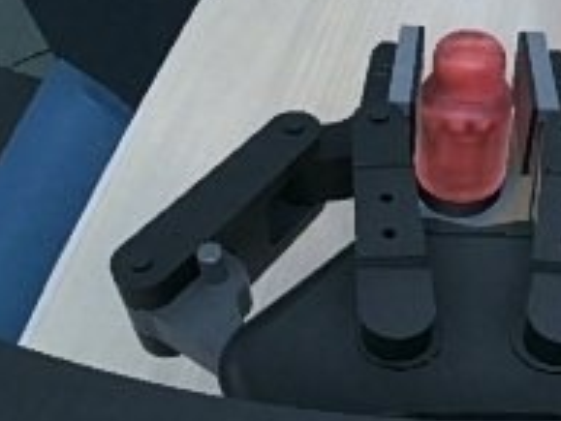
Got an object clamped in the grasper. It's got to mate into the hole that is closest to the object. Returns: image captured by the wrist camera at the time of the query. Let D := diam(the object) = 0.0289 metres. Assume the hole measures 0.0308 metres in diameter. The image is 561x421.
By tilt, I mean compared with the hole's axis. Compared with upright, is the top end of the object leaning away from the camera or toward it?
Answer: away
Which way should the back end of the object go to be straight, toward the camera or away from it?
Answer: Toward the camera, by 14°.
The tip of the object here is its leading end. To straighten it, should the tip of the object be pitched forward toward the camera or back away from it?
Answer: The tip should be pitched back away from the camera.
